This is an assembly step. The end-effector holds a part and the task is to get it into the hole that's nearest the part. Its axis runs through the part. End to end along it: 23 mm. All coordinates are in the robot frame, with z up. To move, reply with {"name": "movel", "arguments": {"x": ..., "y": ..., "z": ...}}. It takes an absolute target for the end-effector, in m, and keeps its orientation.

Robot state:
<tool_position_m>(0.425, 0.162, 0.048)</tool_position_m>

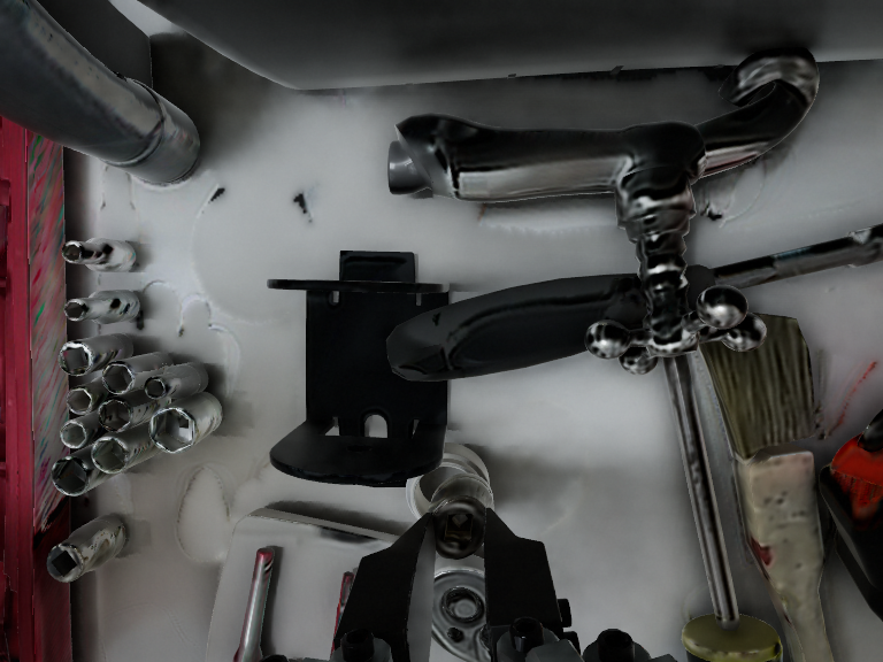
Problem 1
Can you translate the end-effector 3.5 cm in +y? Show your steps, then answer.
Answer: Now at (0.425, 0.162, 0.048)
Move by (0.000, 0.035, 0.000)
x: 0.425 + 0.000 = 0.425
y: 0.162 + 0.035 = 0.197
z: 0.048 + 0.000 = 0.048
=> {"name": "movel", "arguments": {"x": 0.425, "y": 0.197, "z": 0.048}}
